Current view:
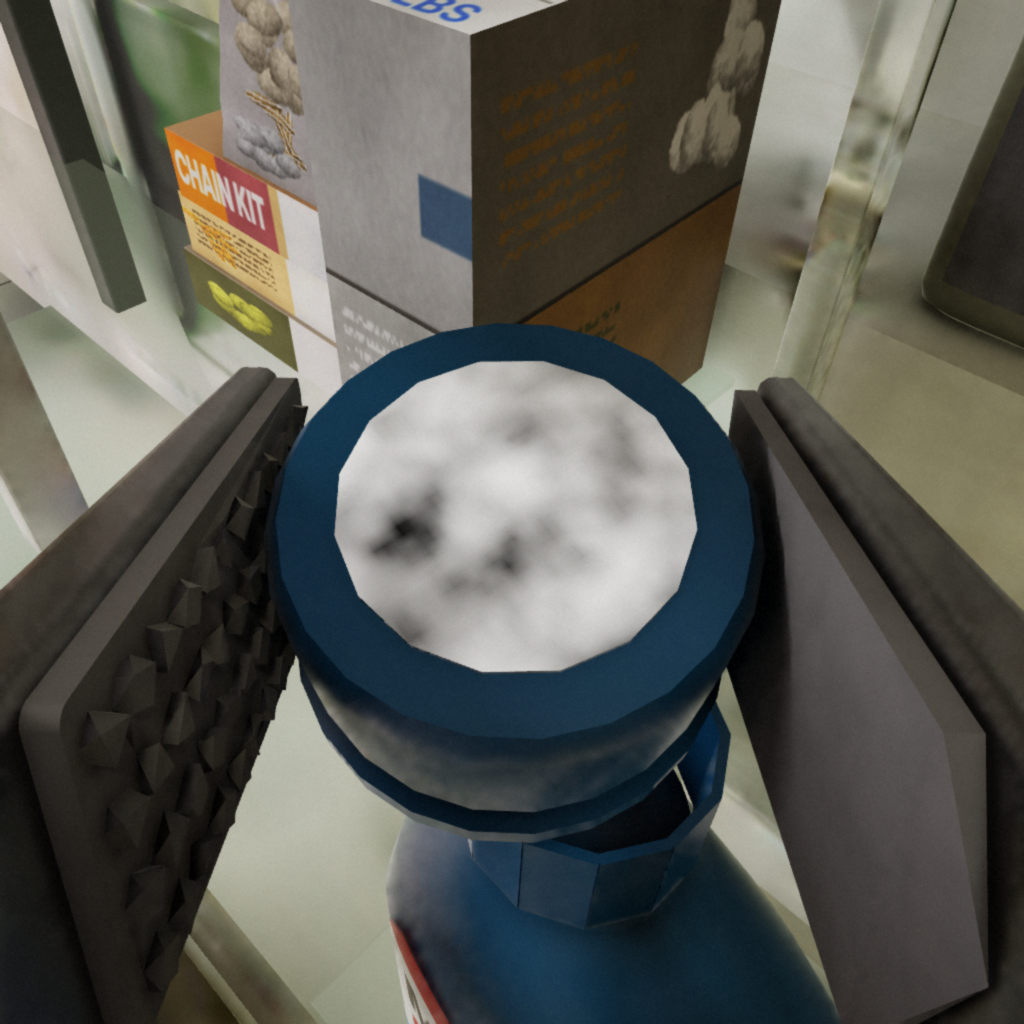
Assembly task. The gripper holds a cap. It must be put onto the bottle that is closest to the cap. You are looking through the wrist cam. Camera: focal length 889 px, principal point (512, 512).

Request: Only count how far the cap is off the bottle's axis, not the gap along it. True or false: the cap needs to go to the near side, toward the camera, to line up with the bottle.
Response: False
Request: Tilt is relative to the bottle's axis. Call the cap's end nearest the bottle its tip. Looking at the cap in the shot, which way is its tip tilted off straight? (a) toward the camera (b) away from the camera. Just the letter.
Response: b
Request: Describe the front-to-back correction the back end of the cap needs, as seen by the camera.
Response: Leaning away from the camera
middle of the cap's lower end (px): (511, 626)
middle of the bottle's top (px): (593, 729)
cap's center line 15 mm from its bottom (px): (513, 560)
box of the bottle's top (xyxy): [459, 621, 729, 861]
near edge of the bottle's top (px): (584, 862)
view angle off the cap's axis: 22 deg
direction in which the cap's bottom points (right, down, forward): [-0.01, 0.50, 0.87]
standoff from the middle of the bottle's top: 31.5 mm
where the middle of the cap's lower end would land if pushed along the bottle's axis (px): (505, 777)
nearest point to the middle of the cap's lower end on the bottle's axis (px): (620, 575)
